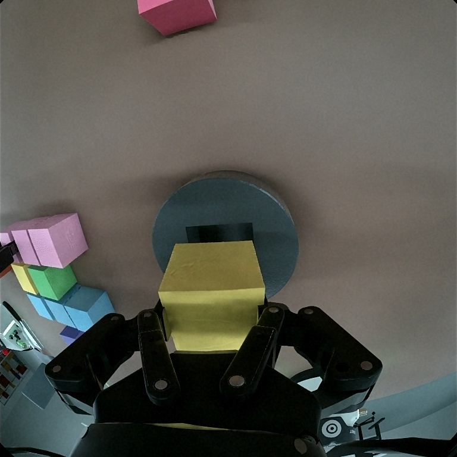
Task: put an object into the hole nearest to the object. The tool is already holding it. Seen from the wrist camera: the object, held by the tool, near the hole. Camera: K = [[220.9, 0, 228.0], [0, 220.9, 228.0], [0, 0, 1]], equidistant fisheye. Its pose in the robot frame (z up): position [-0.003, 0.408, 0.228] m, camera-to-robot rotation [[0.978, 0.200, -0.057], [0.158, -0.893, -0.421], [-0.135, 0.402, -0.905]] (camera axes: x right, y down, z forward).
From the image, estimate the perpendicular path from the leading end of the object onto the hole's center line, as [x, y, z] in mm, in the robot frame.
[0.0, -0.1, 0.0]

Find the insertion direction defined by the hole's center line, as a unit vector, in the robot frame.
[0.00, 0.00, -1.00]

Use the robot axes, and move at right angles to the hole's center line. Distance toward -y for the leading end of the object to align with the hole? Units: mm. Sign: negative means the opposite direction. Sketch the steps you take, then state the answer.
Move to the right ≈ 0.0 mm, along [0.99, -0.12, 0.00]
Move away from the viewer ≈ 0.1 mm, along [-0.12, -0.99, 0.00]
y: 0.0 × -0.12 + 0.1 × -0.99 = -0.1 mm
Answer: 0.1

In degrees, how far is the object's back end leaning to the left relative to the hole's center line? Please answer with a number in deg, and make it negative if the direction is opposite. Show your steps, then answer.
Leading end at [215, 272]
50 mm back along its center line: [214, 315]
If it were straight, that would be at [202, 314]
The difference has a component of 11.7 px to the right
At about 1.48 px/mm, that's 11.7 / 1.48 = 7.9 mm
Its back end leans asin(7.9 / 50) = 9° that way, so its leading end points to the left
Answer: -9

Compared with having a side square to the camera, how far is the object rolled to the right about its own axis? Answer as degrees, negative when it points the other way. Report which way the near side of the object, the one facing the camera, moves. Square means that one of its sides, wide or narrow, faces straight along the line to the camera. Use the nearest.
-6

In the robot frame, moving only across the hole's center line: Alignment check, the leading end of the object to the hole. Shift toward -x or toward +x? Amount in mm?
0.0 mm

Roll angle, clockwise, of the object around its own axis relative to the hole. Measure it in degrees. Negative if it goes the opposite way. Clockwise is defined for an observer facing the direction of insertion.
5

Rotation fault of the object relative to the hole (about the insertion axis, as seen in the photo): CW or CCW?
CW
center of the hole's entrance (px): [221, 253]
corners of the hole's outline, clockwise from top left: [184, 226], [252, 222], [256, 278], [196, 279]
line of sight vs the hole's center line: 32°
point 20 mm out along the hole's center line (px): [218, 265]
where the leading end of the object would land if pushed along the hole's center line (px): [221, 253]
